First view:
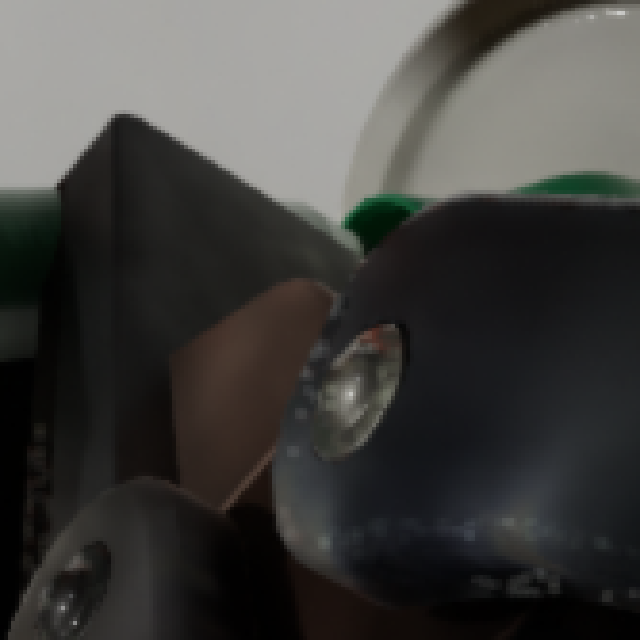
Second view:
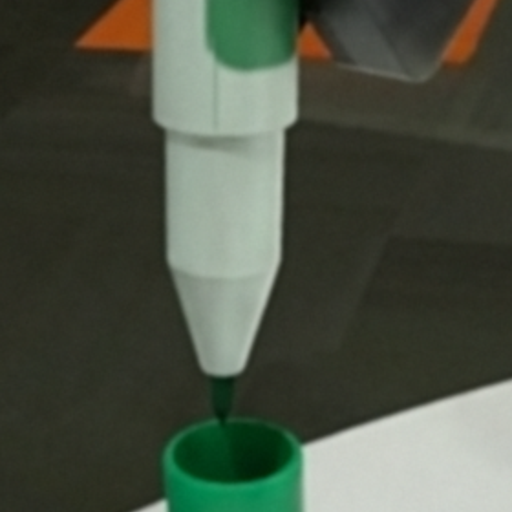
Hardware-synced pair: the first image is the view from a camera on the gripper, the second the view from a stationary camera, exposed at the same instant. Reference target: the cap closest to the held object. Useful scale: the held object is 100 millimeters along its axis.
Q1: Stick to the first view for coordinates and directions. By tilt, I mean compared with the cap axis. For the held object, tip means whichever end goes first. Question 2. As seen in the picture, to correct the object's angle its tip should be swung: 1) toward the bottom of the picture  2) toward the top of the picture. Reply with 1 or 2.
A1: 1
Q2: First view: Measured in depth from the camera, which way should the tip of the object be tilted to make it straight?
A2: Toward the camera
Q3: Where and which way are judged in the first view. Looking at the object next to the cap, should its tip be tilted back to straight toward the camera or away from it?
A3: Its tip should be tilted back toward the camera.
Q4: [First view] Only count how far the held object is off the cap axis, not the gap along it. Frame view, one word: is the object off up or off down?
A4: up
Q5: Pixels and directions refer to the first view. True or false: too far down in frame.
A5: False
